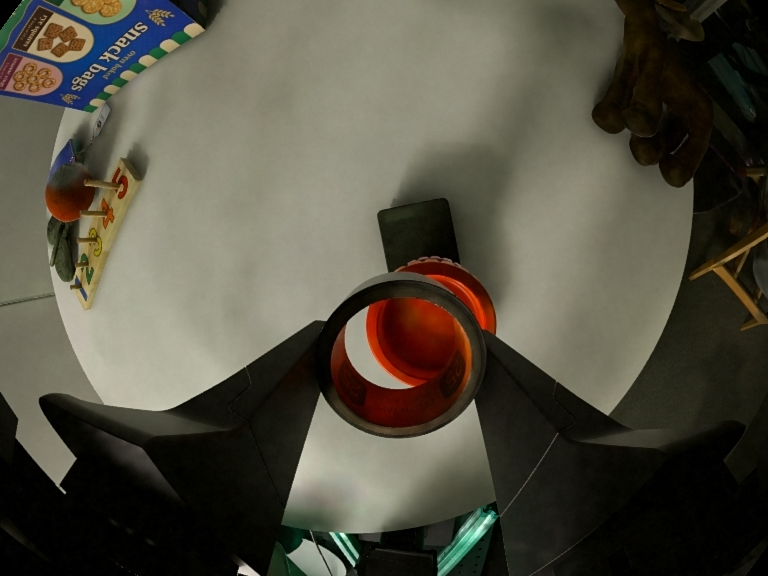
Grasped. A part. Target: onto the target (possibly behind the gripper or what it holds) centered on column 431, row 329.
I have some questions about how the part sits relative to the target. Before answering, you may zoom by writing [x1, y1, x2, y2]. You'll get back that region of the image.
[260, 200, 540, 480]
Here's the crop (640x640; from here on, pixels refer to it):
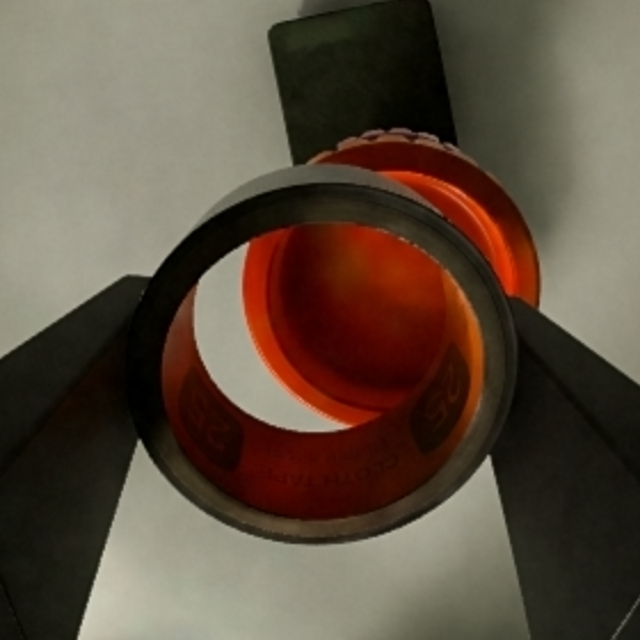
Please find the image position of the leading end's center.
(320, 318)
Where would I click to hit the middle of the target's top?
(391, 296)
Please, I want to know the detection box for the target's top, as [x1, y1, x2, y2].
[240, 141, 540, 433]
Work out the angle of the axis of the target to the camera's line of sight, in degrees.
15
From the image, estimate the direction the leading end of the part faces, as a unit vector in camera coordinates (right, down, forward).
[0.02, -0.14, 0.99]
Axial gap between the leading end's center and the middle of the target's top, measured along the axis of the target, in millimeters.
Hard to tell from nearly end-on: probably 1 to 14 mm. A look from the side would settle it.
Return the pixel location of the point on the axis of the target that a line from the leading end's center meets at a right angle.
(390, 316)
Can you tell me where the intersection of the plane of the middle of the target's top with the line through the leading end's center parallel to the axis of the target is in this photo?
(327, 298)
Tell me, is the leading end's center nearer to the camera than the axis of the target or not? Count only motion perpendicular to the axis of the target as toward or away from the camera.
no
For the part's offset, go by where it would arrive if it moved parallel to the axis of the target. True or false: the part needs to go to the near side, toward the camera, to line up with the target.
True
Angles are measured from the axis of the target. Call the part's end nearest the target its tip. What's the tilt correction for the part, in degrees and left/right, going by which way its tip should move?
7° right
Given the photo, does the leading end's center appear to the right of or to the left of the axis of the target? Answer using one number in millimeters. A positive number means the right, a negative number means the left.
-10.2
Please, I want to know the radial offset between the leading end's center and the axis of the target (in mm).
10.4
